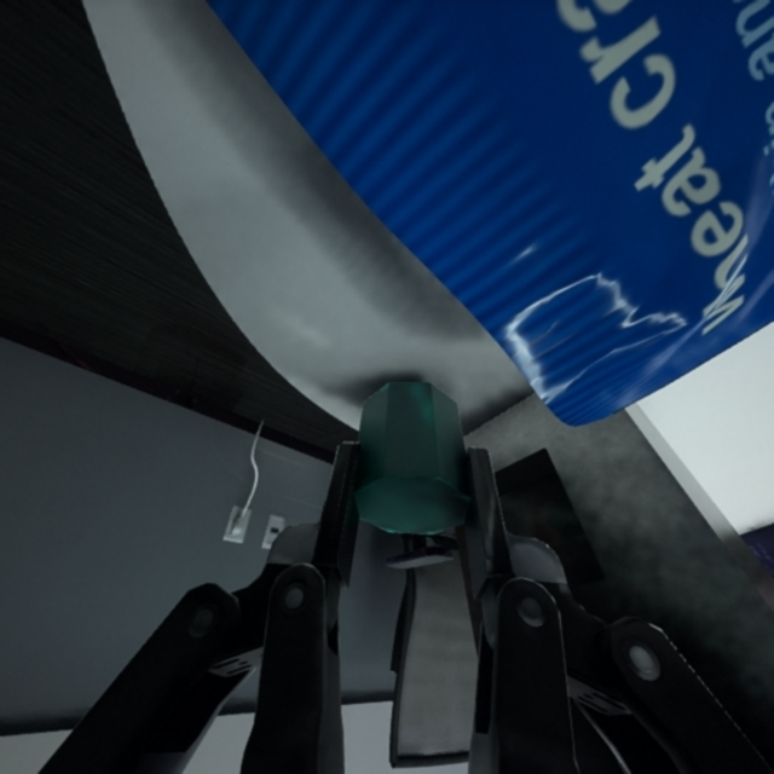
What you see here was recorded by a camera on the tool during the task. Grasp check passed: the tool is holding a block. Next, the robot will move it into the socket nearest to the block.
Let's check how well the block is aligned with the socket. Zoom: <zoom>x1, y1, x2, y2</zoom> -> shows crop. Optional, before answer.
<zoom>290, 300, 650, 660</zoom>
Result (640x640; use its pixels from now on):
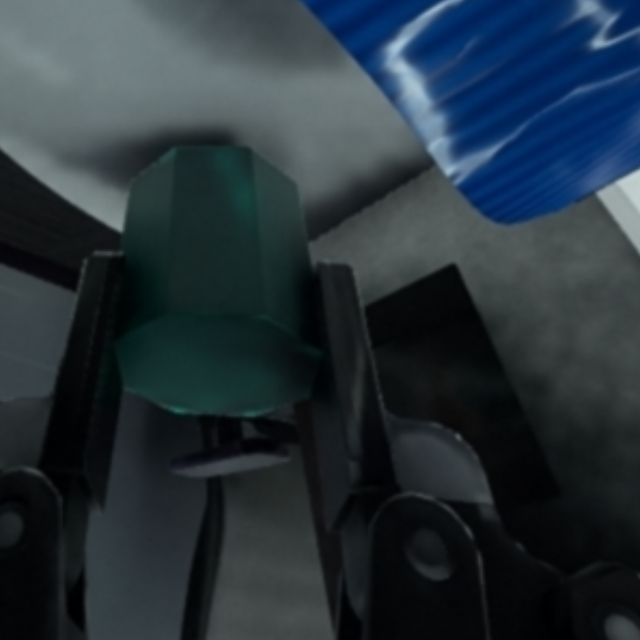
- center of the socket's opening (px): (407, 395)
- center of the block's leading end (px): (273, 314)
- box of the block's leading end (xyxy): [238, 224, 322, 421]
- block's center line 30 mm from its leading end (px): (171, 254)
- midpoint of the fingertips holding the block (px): (216, 279)
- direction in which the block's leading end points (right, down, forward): [0.74, 0.52, 0.43]
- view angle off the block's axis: 47.2°
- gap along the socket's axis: 24.2 mm
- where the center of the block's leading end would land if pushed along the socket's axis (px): (345, 341)
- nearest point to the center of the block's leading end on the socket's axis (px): (331, 369)
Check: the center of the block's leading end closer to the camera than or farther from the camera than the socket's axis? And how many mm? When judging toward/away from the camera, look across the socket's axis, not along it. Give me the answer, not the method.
farther, 18.5 mm
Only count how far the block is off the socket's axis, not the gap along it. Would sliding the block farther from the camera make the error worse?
Yes
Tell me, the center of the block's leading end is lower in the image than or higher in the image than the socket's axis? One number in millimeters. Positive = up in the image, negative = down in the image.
6.2
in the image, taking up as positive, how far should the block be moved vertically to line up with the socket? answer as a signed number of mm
-6.2 mm
